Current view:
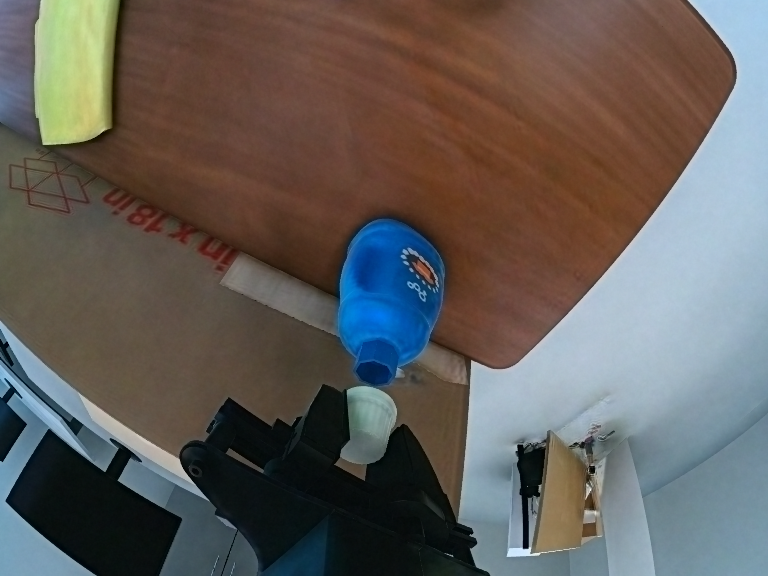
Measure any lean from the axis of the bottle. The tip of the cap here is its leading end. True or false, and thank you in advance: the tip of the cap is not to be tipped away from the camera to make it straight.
True

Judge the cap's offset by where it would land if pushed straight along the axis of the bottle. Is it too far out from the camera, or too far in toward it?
Too far in toward the camera, 1.9 mm.

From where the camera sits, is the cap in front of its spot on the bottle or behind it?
in front
